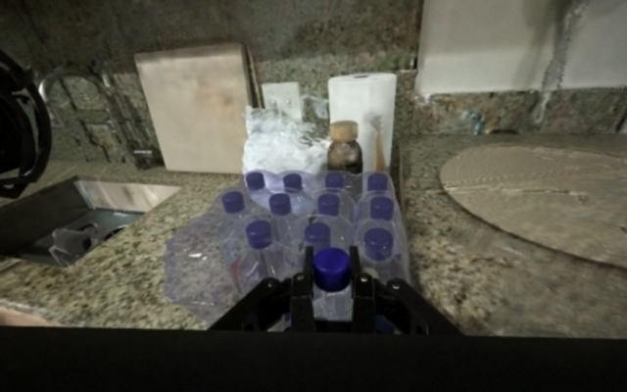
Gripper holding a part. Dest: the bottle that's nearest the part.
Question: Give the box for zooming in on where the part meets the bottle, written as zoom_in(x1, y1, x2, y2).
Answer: zoom_in(280, 230, 380, 330)
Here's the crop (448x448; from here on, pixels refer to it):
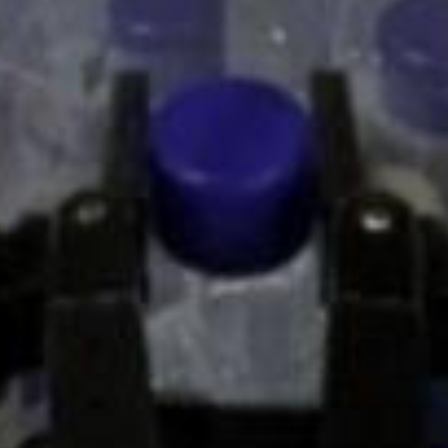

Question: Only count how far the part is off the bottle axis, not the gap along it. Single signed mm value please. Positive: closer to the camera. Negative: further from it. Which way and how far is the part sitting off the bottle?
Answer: -2

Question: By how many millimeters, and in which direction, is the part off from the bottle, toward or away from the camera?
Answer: 2 mm away from the camera

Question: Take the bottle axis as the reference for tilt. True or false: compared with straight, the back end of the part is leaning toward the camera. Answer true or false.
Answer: false

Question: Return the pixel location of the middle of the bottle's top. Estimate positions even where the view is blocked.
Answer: (251, 254)

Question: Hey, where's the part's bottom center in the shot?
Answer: (233, 214)

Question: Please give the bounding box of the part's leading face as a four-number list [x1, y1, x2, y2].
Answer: [150, 156, 317, 279]

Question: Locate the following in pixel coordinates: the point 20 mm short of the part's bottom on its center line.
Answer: (227, 124)

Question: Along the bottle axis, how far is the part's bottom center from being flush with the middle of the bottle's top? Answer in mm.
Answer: 8 mm

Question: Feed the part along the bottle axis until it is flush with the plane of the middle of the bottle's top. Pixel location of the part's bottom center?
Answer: (235, 246)
